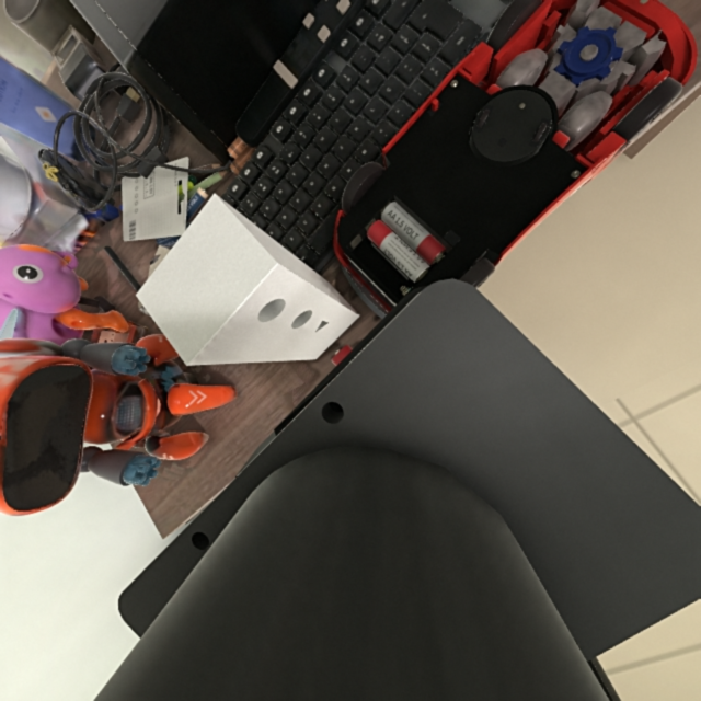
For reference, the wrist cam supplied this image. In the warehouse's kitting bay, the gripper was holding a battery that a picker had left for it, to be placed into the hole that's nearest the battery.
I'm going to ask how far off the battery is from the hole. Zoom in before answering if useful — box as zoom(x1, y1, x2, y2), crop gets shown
zoom(270, 280, 380, 390)
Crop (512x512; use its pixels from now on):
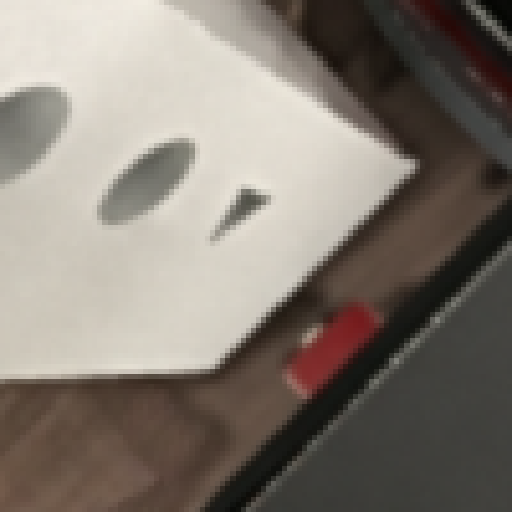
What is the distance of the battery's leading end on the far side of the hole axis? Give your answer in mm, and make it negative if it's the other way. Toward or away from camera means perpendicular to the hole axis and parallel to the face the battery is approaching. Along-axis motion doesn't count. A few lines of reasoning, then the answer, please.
Leading end at (314,329), hole at (147,183)
Gap along the axis ≈ 28.7 mm
Pushed straight in, it lands at (175,172)
Its miss has a component of 10.5 px farther from the camera
Scale that way ≈ 2.98 px/mm
Offset = 10.5 / 2.98 = 3.5 mm
Answer: 3.5
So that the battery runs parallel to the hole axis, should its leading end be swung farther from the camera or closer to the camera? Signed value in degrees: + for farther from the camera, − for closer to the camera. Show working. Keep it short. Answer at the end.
If it were straight, the battery would be seen about 77° from end-on
It's seen about 84° from end-on
Its rear end leans 84 - 77 = 7° farther from the camera, so its leading end points closer to the camera
Answer: 7
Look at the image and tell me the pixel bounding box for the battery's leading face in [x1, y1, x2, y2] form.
[277, 294, 351, 365]
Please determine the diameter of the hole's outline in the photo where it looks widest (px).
120 px
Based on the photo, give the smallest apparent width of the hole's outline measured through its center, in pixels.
47 px
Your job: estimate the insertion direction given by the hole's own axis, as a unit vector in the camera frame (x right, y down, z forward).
[-0.66, -0.73, 0.19]
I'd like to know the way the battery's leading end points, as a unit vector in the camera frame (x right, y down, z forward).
[-0.69, -0.72, 0.07]
